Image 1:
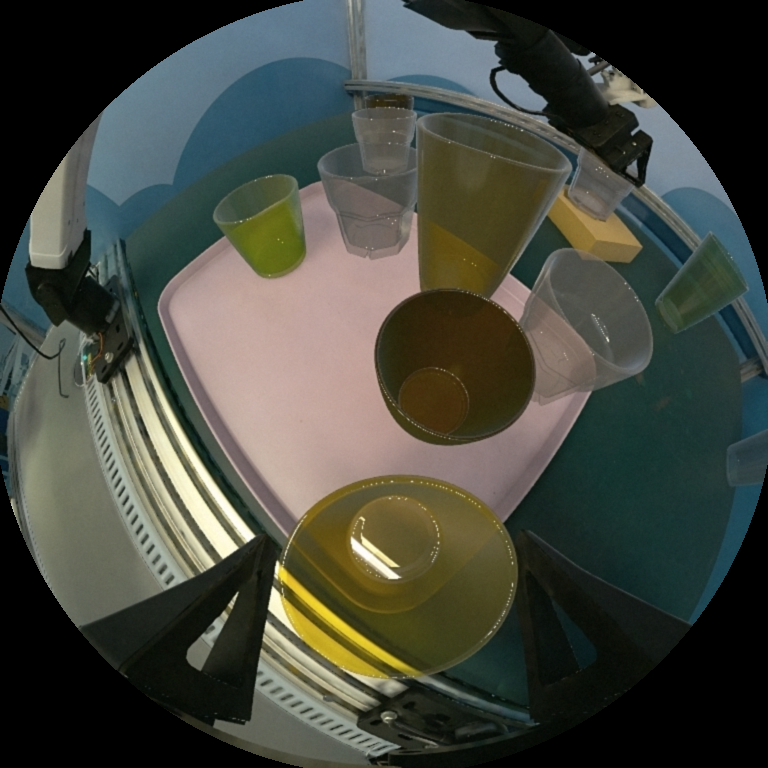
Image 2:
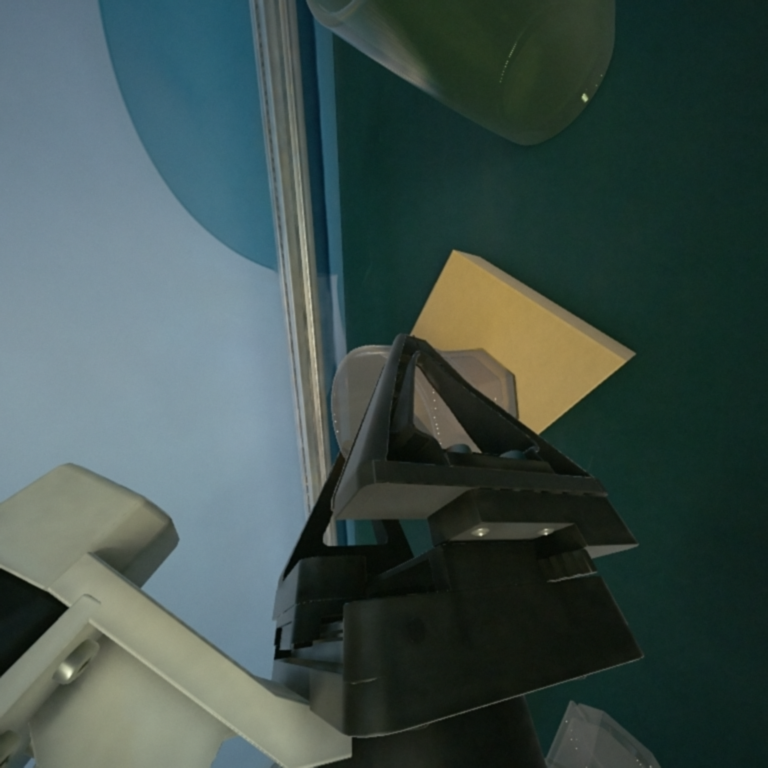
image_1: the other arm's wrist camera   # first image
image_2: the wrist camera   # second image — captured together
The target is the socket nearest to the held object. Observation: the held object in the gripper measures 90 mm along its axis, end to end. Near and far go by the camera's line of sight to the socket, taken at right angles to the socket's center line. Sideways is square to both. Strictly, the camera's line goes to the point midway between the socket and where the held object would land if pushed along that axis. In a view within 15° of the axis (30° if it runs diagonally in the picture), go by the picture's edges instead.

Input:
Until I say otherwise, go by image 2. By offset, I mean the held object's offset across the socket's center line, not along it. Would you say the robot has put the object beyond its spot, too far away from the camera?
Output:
No
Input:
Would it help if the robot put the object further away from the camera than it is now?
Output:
Yes
